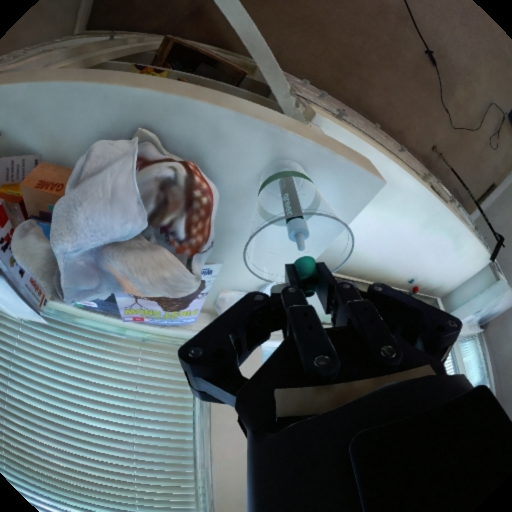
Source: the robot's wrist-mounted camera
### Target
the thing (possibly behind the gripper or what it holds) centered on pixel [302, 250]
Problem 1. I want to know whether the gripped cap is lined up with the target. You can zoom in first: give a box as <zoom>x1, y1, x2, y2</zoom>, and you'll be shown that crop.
<zoom>260, 220, 360, 320</zoom>
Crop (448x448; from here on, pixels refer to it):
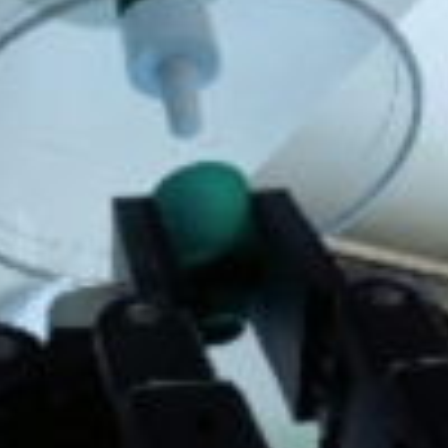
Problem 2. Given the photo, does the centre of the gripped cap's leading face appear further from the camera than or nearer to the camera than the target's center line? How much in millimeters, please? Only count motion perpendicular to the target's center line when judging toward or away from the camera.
0 mm
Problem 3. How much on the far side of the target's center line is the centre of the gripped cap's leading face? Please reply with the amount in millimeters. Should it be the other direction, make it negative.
0
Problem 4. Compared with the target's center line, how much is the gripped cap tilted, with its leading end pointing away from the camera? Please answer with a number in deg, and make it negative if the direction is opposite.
+5
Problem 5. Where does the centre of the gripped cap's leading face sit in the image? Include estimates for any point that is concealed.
(198, 193)
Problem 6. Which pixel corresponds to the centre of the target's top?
(188, 135)
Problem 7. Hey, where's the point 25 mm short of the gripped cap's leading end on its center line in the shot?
(214, 317)
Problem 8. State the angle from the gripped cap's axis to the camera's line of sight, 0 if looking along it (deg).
50°
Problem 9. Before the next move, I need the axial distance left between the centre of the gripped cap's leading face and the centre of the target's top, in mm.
13 mm
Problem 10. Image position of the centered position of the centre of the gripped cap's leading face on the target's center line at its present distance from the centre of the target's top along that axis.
(200, 194)
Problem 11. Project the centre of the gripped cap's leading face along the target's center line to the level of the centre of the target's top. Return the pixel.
(185, 134)
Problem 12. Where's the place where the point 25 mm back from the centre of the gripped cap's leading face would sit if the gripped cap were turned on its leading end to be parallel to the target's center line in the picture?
(223, 323)
